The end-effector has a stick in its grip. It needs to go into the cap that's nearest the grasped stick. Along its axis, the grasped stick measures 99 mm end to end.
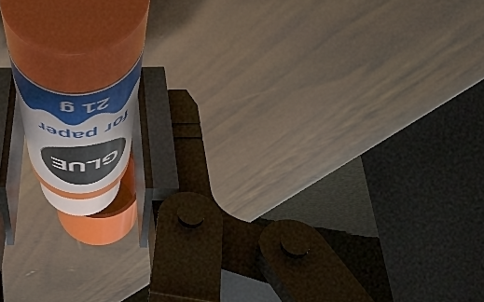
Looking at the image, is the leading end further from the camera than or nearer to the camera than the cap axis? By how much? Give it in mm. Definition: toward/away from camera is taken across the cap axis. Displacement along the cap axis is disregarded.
2.2 mm nearer
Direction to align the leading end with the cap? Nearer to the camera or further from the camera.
further
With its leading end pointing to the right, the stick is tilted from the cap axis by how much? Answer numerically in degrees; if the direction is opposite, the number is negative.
0
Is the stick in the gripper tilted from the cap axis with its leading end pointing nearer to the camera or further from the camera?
further
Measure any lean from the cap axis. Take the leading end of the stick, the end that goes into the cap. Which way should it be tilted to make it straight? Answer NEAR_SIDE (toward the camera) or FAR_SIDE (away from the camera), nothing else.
NEAR_SIDE
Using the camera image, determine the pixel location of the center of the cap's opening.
(97, 176)
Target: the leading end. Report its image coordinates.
(80, 177)
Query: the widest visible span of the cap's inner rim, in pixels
81
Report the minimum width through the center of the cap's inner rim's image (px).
71
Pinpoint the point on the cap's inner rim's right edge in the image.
(138, 177)
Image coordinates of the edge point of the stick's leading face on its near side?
(79, 215)
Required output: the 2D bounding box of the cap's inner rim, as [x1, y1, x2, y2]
[58, 142, 137, 213]
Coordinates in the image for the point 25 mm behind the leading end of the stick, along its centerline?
(79, 145)
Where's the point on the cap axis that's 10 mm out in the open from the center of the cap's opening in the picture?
(98, 162)
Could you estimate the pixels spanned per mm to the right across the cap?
3.2
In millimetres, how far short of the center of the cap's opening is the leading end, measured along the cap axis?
4.2 mm
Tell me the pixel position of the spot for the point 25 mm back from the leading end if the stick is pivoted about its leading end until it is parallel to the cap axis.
(79, 138)
